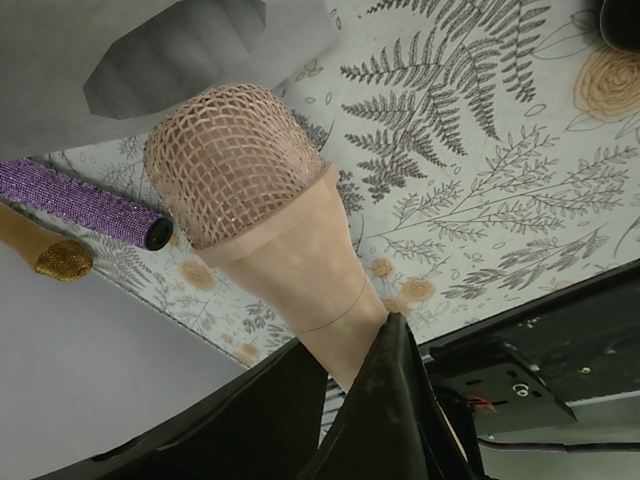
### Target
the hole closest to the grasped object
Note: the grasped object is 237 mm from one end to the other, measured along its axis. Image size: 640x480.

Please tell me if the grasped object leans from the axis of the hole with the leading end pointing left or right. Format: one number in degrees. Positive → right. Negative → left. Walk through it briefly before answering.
Leading end at (192, 103)
50 mm back along its center line: (292, 247)
If it were straight, that would be at (293, 247)
The difference has a component of 0.8 px left
At about 2.92 px/mm, that's 0.8 / 2.92 = 0.3 mm
Its back end leans asin(0.3 / 50) = 0° that way
=> 0

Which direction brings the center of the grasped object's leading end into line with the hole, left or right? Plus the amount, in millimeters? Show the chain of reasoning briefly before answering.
Leading end at (192, 103), hole at (186, 66)
Gap along the axis ≈ 9.0 mm
Pushed straight in, it lands at (168, 69)
Its miss has a component of 16.1 px left
Scale that way ≈ 3.83 px/mm
Offset = 16.1 / 3.83 = 4.2 mm
=> right, 4.2 mm

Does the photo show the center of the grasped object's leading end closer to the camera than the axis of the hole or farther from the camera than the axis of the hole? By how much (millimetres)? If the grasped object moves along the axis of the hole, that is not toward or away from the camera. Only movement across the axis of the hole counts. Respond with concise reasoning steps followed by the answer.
Leading end at (192, 103), hole at (186, 66)
Gap along the axis ≈ 9.0 mm
Pushed straight in, it lands at (168, 69)
Its miss has a component of 7.2 px closer to the camera
Scale that way ≈ 1.63 px/mm
Offset = 7.2 / 1.63 = 4.4 mm
=> closer, 4.4 mm

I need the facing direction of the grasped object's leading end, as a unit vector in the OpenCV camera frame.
[-0.49, -0.78, -0.39]

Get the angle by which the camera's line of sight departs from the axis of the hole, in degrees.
72°

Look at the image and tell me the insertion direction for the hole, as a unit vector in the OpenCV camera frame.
[-0.50, -0.78, -0.38]
